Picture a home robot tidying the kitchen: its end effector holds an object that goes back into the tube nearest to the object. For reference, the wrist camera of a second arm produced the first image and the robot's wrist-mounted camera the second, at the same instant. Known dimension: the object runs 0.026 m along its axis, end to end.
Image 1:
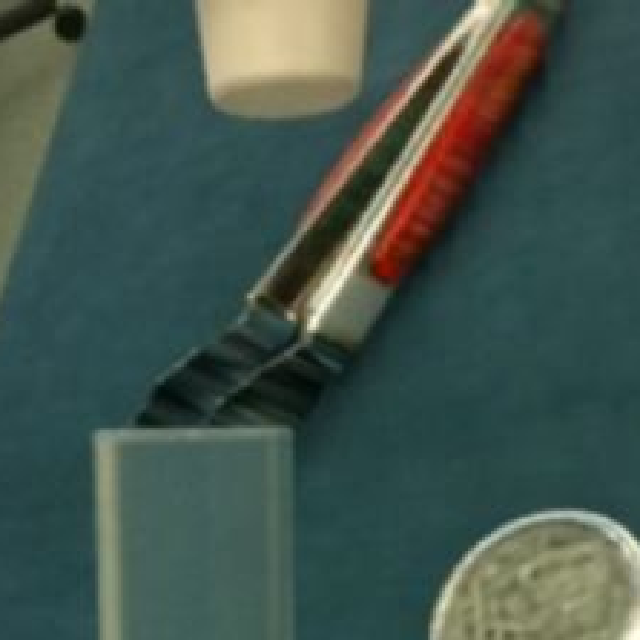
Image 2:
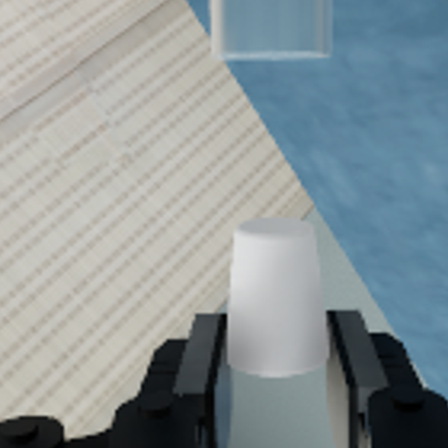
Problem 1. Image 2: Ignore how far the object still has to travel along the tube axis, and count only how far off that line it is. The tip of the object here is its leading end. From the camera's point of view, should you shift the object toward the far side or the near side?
The near side

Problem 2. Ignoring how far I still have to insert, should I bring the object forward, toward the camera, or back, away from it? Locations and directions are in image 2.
I should bring it forward.

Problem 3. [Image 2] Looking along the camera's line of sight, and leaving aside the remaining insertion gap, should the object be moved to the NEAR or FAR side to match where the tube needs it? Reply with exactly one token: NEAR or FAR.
NEAR
